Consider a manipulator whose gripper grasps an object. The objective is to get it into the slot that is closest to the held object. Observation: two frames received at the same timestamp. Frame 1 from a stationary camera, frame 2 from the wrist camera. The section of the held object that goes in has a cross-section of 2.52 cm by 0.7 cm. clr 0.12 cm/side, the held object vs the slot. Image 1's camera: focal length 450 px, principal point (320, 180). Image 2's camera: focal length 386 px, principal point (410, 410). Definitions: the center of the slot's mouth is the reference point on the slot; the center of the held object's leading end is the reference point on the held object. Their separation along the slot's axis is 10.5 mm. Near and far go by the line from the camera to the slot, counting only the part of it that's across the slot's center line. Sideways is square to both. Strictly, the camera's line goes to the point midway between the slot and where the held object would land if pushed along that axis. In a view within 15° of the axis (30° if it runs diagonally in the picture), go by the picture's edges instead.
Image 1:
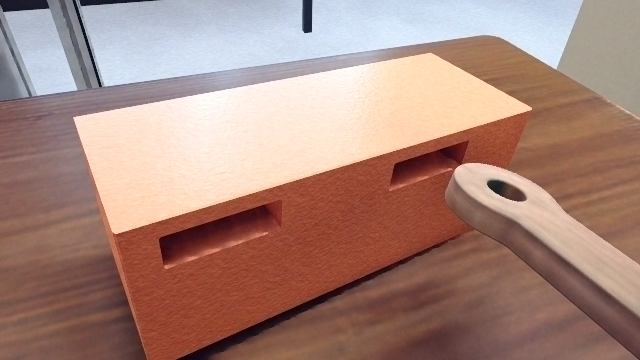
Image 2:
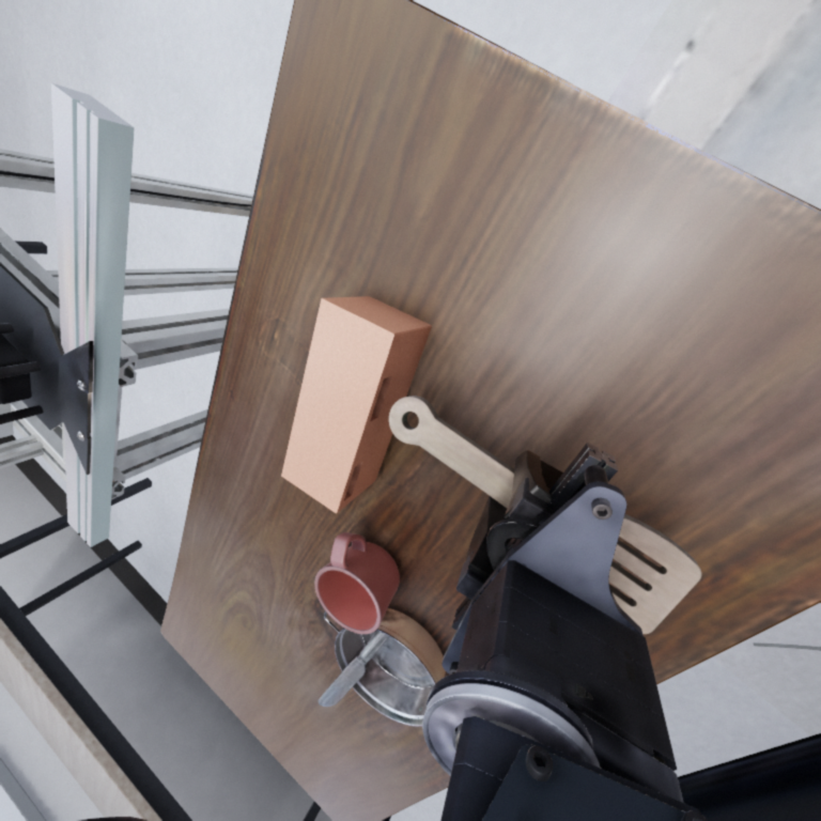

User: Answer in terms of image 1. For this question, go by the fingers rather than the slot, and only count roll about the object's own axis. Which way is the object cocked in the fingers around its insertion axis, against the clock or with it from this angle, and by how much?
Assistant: With the clock, 11.5°

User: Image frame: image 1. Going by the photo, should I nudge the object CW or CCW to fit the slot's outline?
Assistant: Nudge it 10.9° CCW.

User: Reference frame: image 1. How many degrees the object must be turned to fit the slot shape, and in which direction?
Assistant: 10.9° counterclockwise

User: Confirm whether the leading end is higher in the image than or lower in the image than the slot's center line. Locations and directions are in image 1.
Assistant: higher

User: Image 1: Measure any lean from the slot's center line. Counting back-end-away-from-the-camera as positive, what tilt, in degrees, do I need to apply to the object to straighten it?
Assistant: 5.6 degrees

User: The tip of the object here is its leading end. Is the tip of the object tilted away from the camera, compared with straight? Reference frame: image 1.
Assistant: Yes
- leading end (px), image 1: (464, 173)
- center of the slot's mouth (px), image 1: (430, 165)
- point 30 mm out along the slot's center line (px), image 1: (516, 233)
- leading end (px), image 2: (394, 407)
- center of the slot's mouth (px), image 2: (380, 399)
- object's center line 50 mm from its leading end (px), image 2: (471, 461)
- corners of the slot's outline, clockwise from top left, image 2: (383, 379), (392, 375), (378, 417), (369, 422)
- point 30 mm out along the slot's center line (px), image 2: (426, 424)
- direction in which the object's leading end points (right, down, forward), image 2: [-0.79, -0.54, 0.29]
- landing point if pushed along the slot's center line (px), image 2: (378, 398)
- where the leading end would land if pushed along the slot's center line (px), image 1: (437, 153)
